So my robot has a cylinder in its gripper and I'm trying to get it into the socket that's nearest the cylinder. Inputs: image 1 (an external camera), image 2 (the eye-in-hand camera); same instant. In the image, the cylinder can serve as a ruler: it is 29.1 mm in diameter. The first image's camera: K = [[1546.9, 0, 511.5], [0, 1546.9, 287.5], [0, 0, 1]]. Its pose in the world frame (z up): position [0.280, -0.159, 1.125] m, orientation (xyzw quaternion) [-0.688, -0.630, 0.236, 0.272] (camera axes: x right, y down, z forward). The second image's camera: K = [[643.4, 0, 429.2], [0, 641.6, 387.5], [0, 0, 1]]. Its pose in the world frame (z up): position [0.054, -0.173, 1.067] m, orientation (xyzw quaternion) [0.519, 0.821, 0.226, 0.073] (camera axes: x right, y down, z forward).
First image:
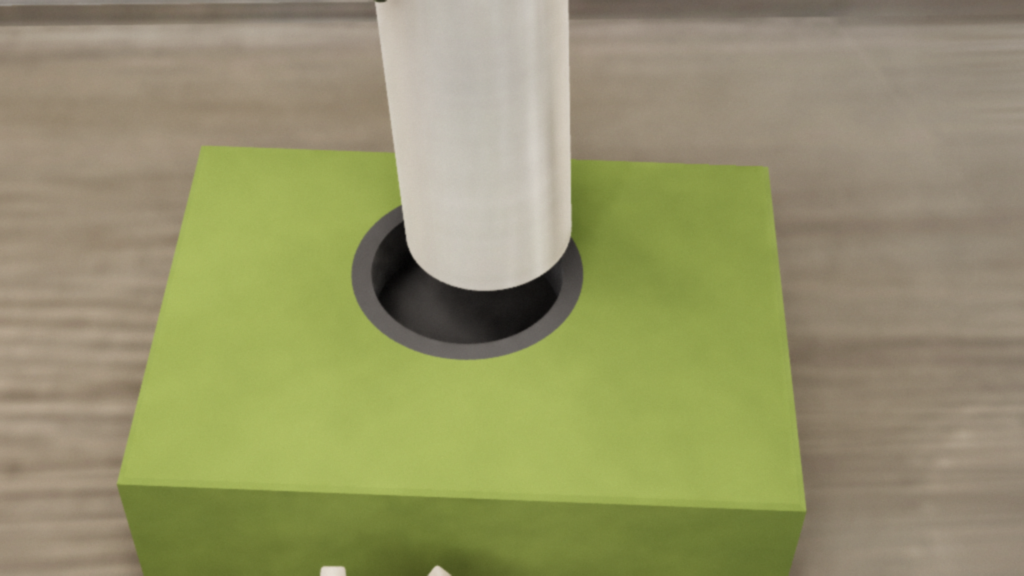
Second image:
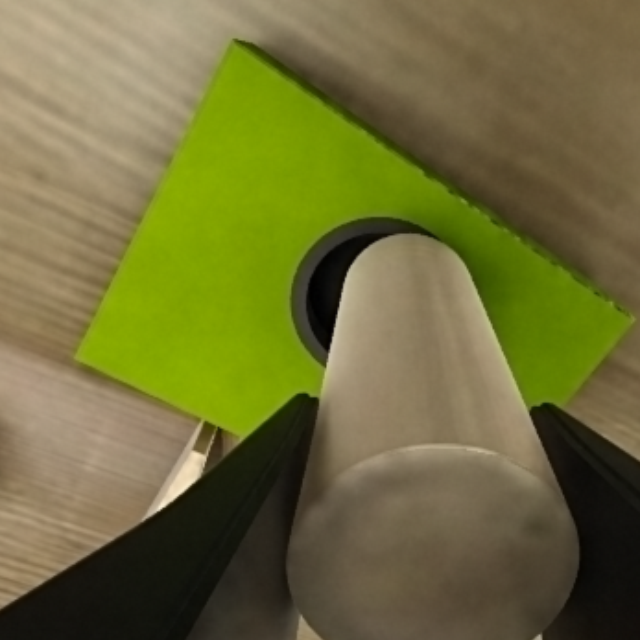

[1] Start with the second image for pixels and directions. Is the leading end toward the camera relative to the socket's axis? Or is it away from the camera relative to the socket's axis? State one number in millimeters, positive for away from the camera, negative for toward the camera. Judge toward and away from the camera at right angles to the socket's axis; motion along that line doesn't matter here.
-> -2.0

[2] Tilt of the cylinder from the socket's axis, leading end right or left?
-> Right

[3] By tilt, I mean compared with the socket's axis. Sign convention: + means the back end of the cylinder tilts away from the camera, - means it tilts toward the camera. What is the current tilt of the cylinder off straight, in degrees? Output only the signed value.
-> -2

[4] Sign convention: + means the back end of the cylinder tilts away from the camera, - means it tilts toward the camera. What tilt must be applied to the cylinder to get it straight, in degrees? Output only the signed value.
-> +2

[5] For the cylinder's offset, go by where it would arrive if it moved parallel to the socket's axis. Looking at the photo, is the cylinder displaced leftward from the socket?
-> No

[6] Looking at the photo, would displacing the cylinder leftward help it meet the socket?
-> Yes
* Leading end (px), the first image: (488, 229)
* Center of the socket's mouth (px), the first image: (467, 270)
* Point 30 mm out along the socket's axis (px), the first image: (467, 143)
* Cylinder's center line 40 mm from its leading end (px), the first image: (475, 53)
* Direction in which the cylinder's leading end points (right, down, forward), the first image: [0.04, 0.66, 0.75]
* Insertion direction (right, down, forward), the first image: [-0.02, 0.67, 0.74]
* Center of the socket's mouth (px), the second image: (380, 305)
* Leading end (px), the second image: (408, 298)
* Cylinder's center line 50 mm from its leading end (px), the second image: (418, 398)
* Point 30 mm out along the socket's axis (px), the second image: (387, 358)
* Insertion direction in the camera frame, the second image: [-0.12, -0.45, 0.89]
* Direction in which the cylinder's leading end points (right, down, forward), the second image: [-0.06, -0.43, 0.90]
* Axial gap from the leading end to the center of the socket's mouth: 4.4 mm
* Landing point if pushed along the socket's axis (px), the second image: (406, 292)
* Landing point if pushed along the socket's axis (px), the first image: (488, 246)

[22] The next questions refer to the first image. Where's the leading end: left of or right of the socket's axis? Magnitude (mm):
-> Right, 3.7 mm
